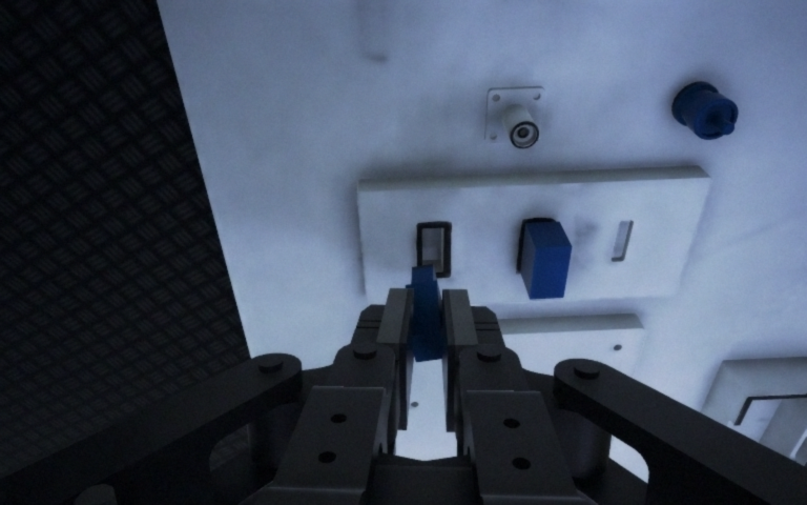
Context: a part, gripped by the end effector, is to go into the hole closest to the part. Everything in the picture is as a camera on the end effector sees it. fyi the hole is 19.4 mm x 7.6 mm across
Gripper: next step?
Swing the part's rear end 4.2 degrees right, pivoting on its leading end. Roll it 11.3 degrees clockwise, as seen from its rear end. Shift the part 0.003 m right and 0.003 m away from the camera. Then guide it straight in.
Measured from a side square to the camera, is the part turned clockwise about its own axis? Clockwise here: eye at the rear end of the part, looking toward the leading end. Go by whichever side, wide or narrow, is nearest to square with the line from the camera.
no
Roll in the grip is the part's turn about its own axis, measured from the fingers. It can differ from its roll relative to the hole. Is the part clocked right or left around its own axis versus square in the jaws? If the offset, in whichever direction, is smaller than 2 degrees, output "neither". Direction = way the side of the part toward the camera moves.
left
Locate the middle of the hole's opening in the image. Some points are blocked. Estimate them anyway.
[433, 251]
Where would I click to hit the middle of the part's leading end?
[428, 289]
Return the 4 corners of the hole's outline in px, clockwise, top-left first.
[421, 228], [444, 227], [443, 273], [422, 274]
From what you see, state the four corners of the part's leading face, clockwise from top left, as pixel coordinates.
[411, 267], [433, 263], [444, 309], [424, 312]
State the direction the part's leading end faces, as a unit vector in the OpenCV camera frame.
[0.04, -0.56, 0.83]
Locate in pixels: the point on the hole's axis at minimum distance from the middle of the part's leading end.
[439, 296]
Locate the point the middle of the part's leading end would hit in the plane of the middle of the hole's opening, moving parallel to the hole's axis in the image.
[423, 245]
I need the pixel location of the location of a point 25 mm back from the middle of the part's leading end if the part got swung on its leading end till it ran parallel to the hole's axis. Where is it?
[435, 347]
